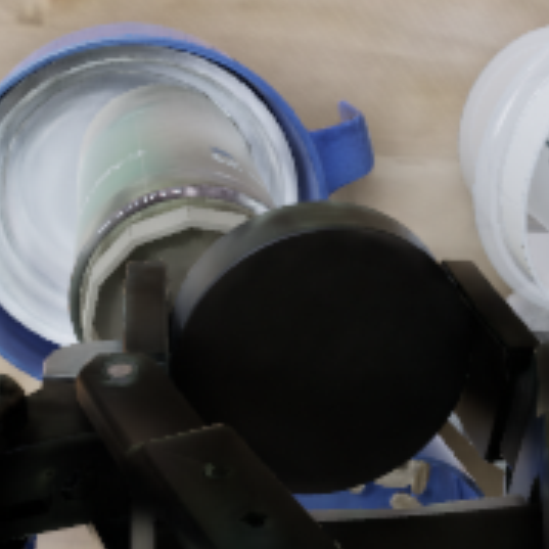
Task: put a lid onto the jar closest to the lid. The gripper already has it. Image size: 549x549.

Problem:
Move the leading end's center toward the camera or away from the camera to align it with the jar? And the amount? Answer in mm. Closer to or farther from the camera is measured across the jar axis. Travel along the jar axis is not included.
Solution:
away, 1 mm
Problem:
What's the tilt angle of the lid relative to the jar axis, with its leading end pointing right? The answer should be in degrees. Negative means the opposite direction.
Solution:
1
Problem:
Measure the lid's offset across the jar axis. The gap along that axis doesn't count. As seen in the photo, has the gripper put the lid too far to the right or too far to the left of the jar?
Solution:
It has put it too far to the right.
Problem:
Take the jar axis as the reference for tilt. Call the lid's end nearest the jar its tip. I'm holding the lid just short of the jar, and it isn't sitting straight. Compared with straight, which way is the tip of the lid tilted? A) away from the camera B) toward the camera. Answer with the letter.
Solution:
A
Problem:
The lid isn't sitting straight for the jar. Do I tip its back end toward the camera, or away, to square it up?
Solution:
Away
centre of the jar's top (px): [197, 325]
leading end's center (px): [313, 338]
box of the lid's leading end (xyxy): [167, 200, 450, 458]
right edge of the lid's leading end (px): [448, 290]
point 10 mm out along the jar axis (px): [202, 351]
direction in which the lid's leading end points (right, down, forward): [-0.06, -0.23, 0.97]
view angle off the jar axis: 29°
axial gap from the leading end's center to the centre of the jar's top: 20 mm
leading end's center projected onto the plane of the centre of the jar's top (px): [290, 287]
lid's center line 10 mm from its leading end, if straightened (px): [326, 367]
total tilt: 4°
